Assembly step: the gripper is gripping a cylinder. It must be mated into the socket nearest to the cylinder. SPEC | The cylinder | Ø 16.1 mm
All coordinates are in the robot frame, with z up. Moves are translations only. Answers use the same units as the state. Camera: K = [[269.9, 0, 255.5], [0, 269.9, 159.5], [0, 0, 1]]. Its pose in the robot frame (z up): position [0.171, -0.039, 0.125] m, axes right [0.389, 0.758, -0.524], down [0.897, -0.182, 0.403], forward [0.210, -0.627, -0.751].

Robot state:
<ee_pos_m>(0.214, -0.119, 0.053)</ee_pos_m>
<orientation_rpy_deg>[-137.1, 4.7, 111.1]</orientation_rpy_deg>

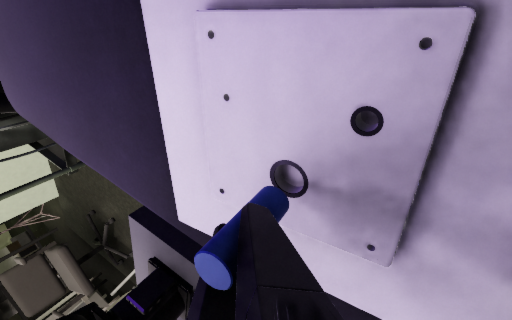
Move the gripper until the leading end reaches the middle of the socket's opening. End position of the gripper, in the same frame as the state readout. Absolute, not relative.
(0.211, -0.117, 0.038)

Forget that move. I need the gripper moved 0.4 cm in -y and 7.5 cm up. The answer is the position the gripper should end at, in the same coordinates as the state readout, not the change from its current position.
(0.214, -0.123, 0.128)
